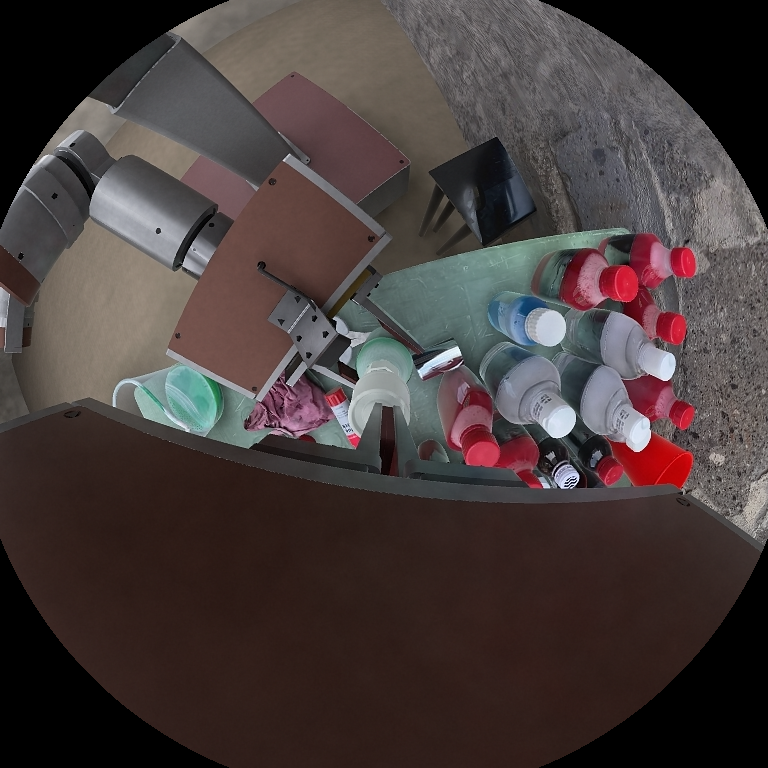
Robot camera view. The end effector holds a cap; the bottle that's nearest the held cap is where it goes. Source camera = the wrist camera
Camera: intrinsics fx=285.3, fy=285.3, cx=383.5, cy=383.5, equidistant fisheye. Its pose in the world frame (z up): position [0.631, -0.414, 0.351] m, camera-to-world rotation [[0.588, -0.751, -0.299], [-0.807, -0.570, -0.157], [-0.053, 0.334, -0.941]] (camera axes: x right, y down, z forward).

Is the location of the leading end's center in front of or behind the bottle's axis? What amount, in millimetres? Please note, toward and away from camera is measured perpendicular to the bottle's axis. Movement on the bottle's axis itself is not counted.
4 mm in front

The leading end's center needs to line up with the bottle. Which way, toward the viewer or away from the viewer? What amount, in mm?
4 mm away

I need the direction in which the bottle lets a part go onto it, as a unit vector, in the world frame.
[0.00, 0.00, -1.00]

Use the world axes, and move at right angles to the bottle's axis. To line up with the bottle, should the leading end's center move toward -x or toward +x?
-x

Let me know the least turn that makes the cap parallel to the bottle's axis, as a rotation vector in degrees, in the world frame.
[-1, 0, 0]
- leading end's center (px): [381, 396]
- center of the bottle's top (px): [380, 385]
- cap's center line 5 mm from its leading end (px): [380, 400]
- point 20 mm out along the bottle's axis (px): [378, 396]
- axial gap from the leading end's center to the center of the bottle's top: 28 mm
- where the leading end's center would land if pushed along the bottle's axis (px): [384, 379]
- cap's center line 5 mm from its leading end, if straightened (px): [380, 399]
